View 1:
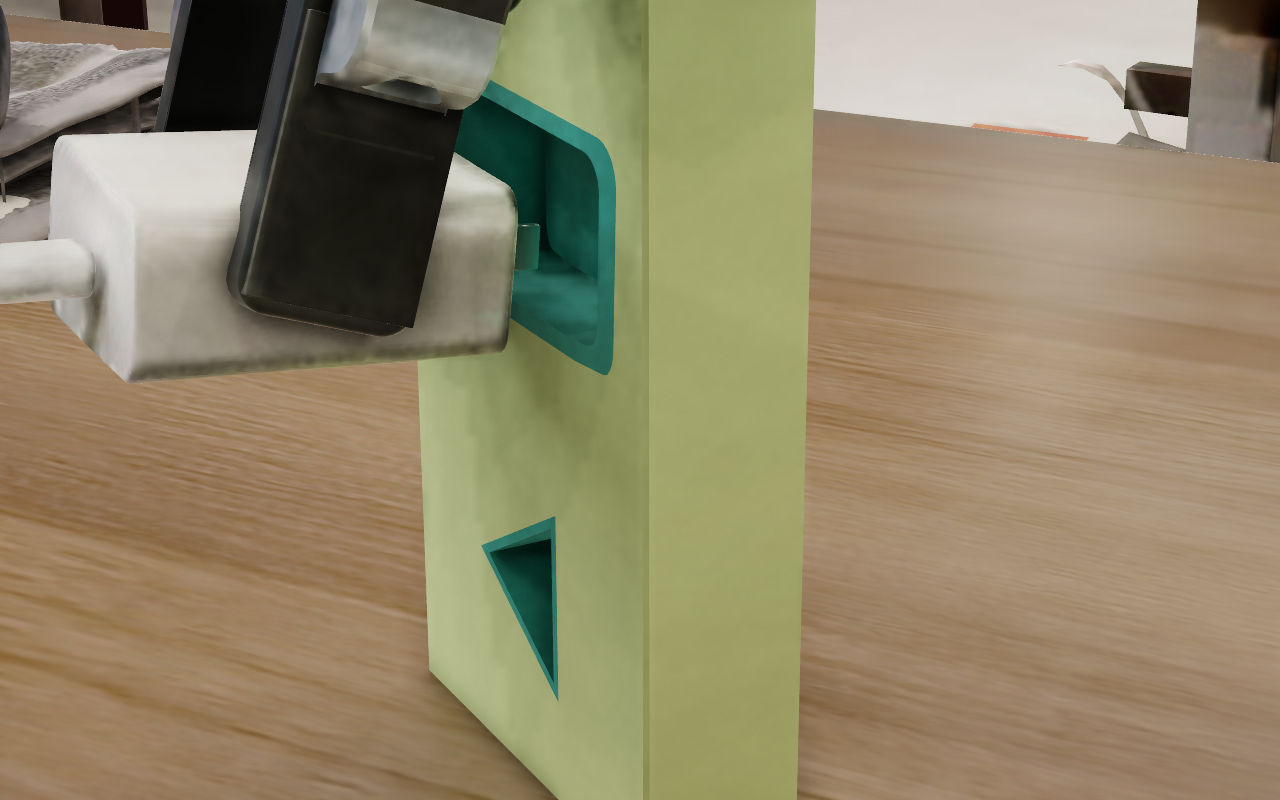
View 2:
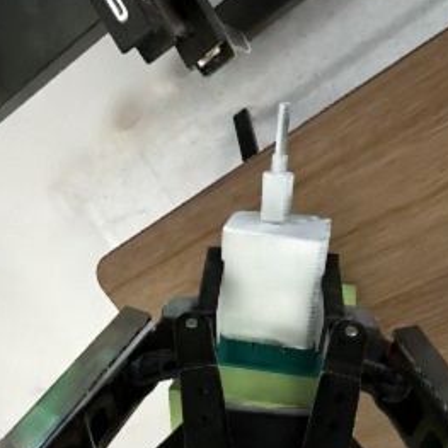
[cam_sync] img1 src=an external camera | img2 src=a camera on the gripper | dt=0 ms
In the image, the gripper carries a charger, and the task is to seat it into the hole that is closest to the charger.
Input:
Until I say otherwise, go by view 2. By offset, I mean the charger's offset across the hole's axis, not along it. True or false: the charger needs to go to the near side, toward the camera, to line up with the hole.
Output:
True
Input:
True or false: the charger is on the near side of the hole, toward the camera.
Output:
False
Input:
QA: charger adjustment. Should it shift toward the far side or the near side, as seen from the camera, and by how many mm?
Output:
Near side, 2.5 mm
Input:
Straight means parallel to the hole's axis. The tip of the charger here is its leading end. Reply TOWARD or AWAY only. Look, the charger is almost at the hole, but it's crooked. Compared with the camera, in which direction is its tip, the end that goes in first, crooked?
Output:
AWAY
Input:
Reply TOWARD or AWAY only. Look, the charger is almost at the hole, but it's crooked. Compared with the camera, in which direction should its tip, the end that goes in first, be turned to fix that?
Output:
TOWARD
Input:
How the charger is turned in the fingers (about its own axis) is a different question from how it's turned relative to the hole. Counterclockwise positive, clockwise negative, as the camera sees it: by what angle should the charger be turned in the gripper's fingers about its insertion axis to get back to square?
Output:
7°
